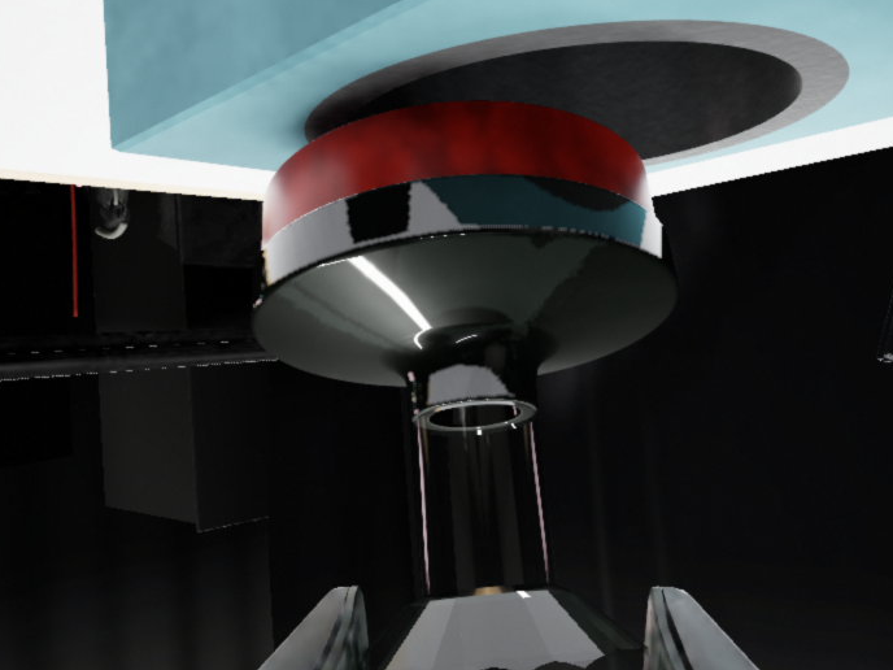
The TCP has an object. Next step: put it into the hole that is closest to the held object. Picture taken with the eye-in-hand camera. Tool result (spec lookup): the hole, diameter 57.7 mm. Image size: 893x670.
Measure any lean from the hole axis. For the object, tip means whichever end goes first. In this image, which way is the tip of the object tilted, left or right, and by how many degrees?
Left, 2 degrees

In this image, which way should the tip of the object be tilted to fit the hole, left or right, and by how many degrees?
Right, 2 degrees

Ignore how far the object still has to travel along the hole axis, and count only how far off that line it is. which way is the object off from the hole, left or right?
left

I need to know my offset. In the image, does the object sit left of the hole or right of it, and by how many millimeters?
Left of it, 15.4 mm

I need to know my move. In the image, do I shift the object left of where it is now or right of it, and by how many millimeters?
Right of it, 15.4 mm

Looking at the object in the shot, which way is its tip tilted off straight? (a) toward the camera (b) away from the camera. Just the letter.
b

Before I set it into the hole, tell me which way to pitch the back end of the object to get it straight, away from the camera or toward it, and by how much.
Away from the camera by 18°

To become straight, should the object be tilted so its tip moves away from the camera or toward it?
It should be tilted so its tip moves toward the camera.
